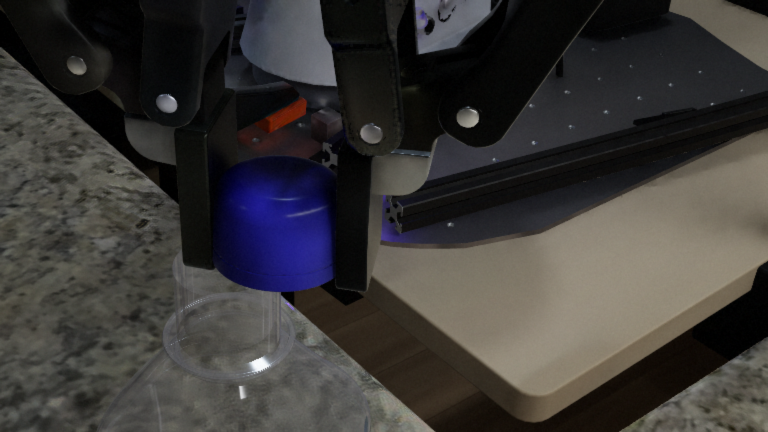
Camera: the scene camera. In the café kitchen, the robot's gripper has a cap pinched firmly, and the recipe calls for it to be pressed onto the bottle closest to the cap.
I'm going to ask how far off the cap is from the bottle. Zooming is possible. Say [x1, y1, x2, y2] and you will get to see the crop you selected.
[30, 20, 420, 410]
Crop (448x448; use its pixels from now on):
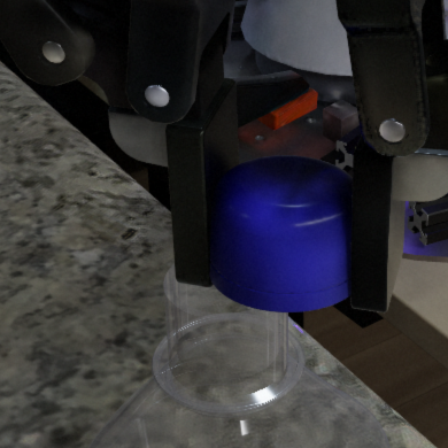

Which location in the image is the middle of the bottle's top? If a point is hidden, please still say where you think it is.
(226, 280)

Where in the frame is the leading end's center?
(286, 271)

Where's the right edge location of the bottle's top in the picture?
(288, 279)

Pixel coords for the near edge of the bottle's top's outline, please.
(225, 319)

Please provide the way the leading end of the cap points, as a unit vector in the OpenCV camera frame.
[-0.07, 0.88, 0.48]

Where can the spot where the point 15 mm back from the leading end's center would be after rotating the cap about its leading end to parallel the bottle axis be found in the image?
(286, 209)

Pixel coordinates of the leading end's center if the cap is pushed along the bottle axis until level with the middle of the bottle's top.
(286, 291)

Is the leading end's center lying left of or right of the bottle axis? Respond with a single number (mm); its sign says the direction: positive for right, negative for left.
12.1

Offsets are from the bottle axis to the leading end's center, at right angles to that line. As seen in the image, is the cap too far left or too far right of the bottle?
Too far right

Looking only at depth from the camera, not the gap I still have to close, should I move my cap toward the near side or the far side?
Toward the far side.

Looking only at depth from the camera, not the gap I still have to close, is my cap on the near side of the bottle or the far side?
It's on the near side.

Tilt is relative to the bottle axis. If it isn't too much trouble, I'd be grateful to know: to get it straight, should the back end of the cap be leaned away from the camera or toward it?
Toward

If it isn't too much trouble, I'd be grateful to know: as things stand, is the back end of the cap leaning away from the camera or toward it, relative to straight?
Away

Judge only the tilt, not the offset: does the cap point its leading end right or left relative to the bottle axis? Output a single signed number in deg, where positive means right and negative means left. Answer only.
-1

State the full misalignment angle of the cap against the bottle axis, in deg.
5
